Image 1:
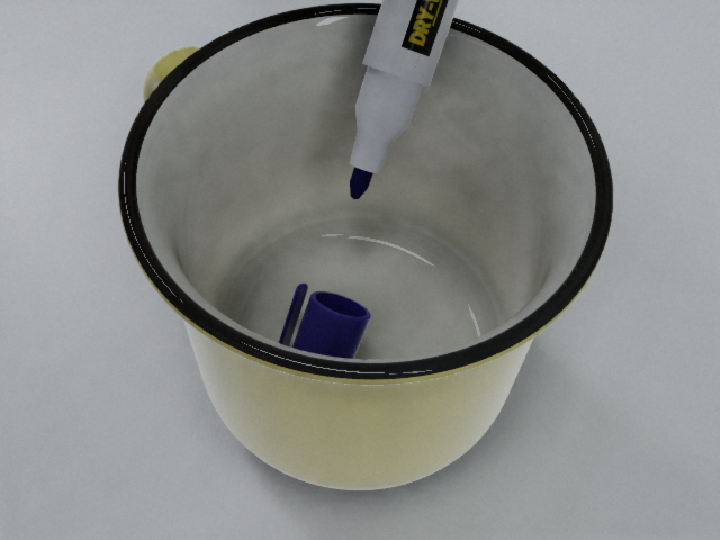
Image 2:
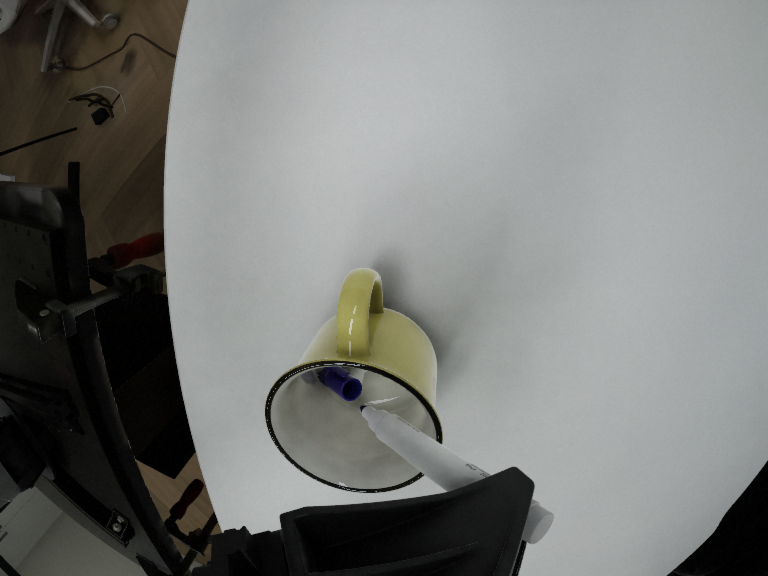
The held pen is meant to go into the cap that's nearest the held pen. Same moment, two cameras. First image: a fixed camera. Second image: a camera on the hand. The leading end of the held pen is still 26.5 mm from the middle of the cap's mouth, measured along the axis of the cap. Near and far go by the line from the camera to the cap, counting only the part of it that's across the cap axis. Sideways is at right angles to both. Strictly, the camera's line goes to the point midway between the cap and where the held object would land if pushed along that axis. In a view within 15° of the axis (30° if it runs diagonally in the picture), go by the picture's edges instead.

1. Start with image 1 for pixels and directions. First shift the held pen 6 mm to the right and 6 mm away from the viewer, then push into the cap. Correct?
Yes. It's already straight, so go ahead.
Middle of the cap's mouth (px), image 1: [341, 304]
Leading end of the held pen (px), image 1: [353, 199]
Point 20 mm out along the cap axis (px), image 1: [368, 229]
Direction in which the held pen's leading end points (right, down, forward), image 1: [-0.32, 0.91, 0.28]
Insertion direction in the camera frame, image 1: [-0.34, 0.91, 0.25]
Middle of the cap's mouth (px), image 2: [351, 389]
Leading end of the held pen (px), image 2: [361, 406]
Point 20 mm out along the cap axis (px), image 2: [367, 400]
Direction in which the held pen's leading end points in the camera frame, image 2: [-0.53, -0.09, 0.85]
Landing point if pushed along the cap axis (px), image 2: [339, 391]
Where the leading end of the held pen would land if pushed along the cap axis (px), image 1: [316, 304]
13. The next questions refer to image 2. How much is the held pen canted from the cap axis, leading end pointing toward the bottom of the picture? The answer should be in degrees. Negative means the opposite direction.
-1
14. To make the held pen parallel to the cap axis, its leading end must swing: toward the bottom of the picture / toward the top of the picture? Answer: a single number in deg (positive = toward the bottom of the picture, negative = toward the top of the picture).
1
